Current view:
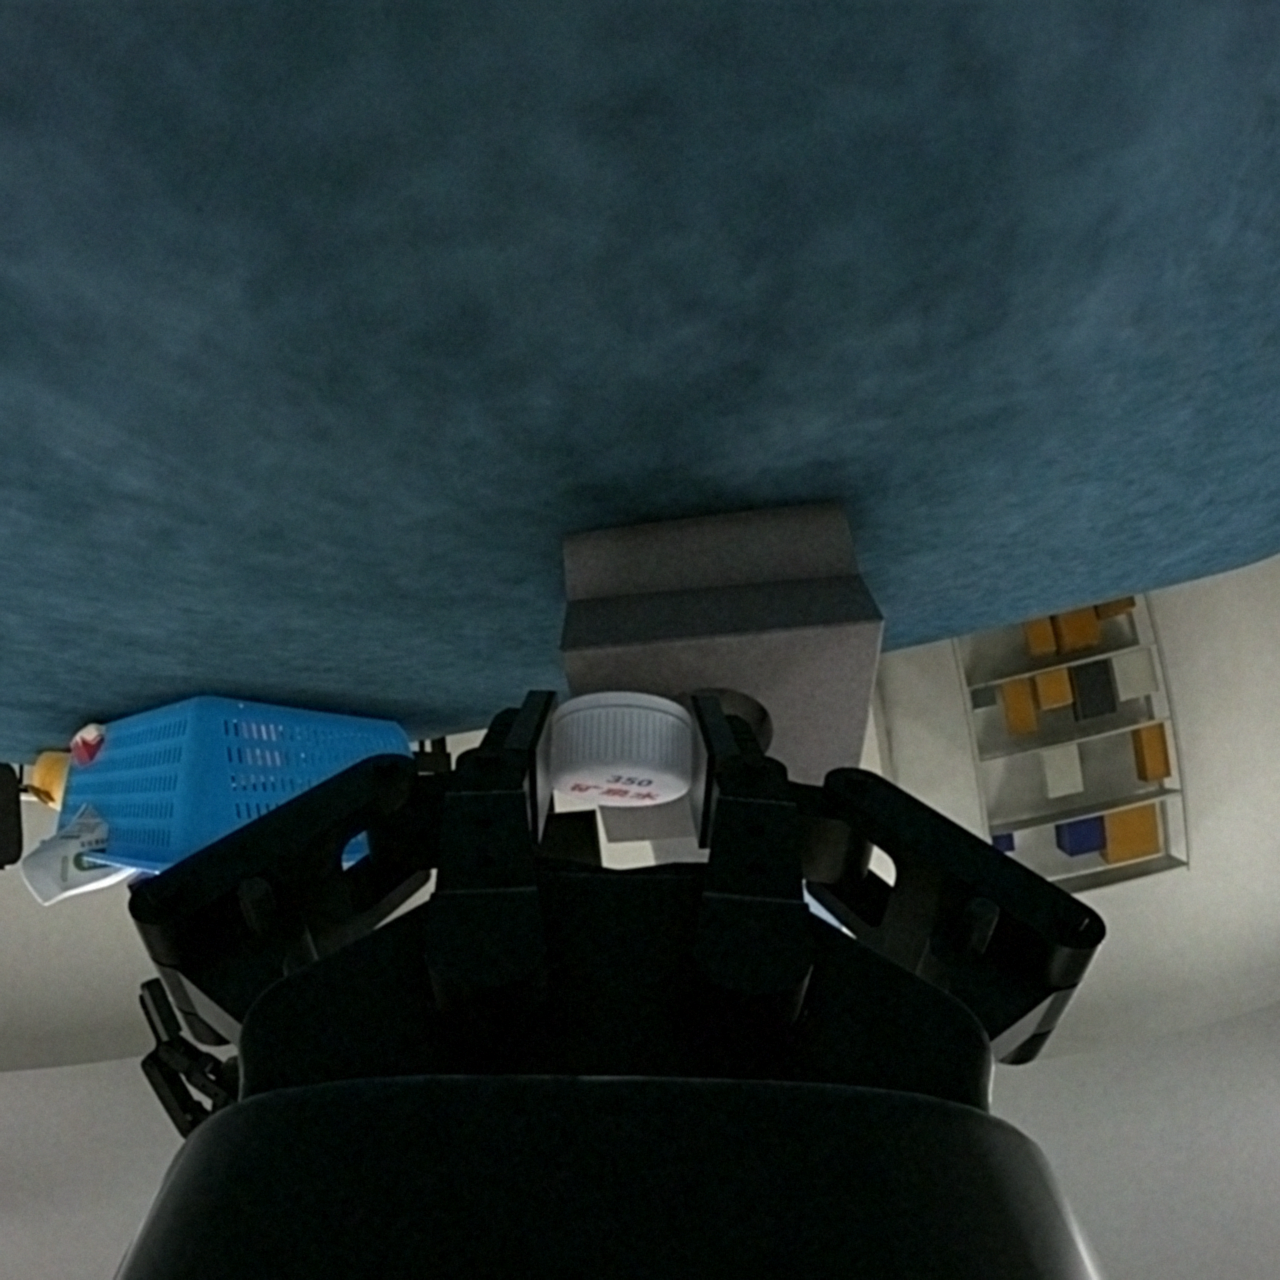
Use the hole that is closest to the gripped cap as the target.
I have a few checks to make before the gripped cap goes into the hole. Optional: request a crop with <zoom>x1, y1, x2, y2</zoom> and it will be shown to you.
<zoom>320, 290, 880, 850</zoom>
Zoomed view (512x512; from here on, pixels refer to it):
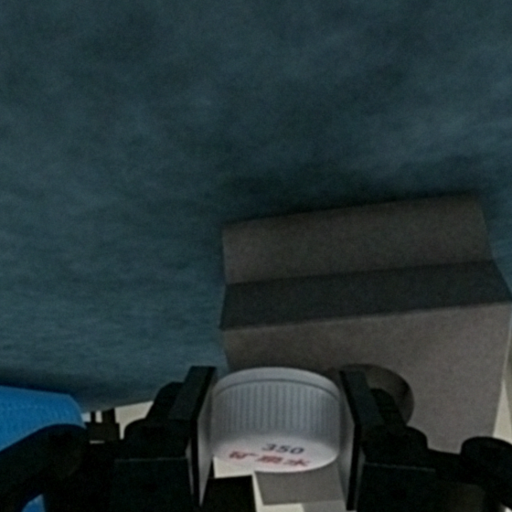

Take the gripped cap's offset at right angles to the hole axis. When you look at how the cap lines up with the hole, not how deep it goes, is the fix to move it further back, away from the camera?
Yes

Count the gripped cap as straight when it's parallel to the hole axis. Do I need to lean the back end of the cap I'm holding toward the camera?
Yes.

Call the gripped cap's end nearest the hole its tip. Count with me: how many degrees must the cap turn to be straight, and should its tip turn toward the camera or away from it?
23 degrees, away from the camera.

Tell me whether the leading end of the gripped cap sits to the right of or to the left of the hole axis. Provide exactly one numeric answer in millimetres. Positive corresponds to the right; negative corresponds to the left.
-21.5
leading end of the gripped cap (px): [276, 394]
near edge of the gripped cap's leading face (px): [268, 366]
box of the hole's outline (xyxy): [291, 363, 414, 450]
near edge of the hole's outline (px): [353, 363]
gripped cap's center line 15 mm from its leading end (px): [274, 448]
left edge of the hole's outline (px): [290, 414]
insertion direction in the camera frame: [-0.01, -0.60, 0.80]
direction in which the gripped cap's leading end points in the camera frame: [0.01, -0.86, 0.51]
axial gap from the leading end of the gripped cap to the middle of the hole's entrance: 15.8 mm
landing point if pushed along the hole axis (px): [277, 355]
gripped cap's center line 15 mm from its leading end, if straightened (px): [275, 437]
